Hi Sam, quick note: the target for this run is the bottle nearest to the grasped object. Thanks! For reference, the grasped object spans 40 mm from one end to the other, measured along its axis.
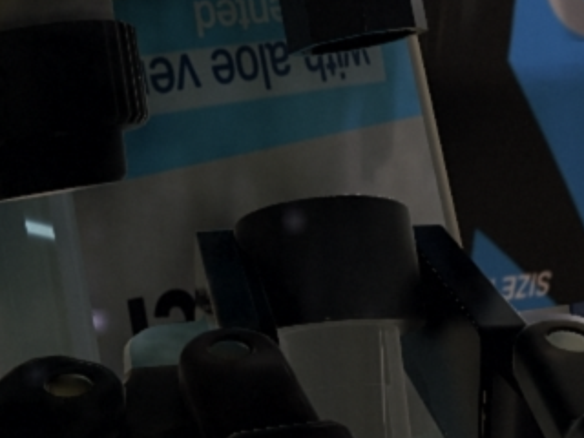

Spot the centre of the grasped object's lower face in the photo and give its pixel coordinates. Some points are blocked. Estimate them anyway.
[320, 217]
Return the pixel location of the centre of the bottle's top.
[358, 42]
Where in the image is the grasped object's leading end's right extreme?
[409, 207]
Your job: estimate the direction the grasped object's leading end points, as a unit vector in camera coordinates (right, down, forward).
[-0.06, -0.93, 0.36]
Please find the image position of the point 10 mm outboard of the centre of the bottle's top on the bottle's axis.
[370, 108]
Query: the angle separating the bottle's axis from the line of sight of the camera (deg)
83
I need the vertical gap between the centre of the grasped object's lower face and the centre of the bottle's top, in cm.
2.47
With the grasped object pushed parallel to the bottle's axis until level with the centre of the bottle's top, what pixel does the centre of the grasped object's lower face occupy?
[290, 55]
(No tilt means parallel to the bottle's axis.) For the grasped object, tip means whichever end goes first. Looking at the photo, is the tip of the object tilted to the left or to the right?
To the right.
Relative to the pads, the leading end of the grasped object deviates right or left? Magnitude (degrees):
1° left
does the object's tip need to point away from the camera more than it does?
no
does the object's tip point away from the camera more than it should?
yes
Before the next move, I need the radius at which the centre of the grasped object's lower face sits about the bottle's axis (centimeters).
1.02
